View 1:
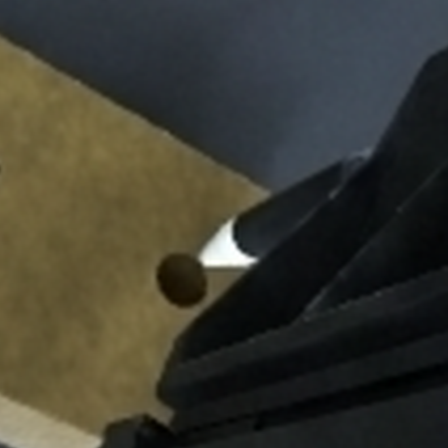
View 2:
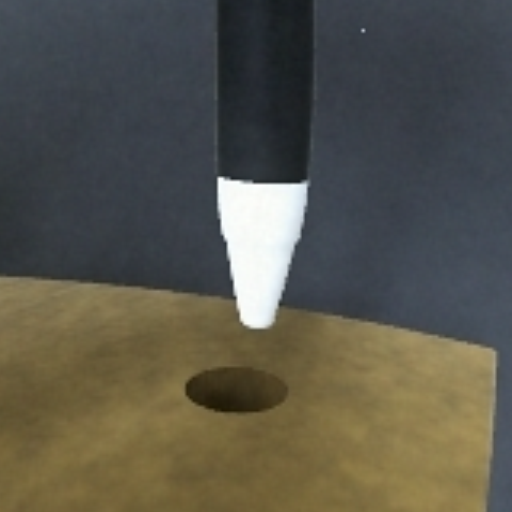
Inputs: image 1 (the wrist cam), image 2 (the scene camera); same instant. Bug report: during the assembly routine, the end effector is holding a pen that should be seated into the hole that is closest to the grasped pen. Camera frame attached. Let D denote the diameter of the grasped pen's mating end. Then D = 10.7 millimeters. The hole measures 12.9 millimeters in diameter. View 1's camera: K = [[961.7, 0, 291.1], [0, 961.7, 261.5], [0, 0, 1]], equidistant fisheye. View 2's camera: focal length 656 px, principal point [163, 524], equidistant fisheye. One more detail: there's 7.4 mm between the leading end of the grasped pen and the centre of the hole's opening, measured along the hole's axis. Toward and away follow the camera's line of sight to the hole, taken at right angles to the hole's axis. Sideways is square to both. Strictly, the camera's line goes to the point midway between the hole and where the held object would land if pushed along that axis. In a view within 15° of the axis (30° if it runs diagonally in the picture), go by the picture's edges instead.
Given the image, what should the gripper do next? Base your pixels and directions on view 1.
Shift the pen 2 mm toward the bottom of the picture and 4 mm toward the viewer. Then push it straight in.

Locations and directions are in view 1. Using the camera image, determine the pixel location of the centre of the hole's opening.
[182, 280]

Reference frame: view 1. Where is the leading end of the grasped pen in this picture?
[207, 258]

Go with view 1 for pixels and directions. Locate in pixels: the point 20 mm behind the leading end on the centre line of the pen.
[257, 233]

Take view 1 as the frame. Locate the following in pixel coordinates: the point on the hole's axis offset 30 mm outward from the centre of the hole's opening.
[253, 242]

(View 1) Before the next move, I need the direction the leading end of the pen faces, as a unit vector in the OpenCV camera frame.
[-0.58, 0.25, 0.77]

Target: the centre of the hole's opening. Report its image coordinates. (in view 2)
[236, 388]

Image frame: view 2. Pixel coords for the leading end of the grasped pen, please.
[256, 323]

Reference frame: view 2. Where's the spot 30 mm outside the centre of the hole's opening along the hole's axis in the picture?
[238, 142]

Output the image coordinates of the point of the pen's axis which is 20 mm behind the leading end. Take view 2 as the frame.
[263, 162]

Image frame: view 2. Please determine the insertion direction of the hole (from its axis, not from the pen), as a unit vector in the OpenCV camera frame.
[0.04, 0.79, 0.62]

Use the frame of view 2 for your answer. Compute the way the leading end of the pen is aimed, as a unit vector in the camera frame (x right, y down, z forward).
[0.02, 0.78, 0.63]

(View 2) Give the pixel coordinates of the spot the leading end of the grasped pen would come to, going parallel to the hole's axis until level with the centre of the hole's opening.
[255, 377]

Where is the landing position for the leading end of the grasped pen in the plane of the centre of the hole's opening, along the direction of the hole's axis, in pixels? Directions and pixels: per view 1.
[191, 266]
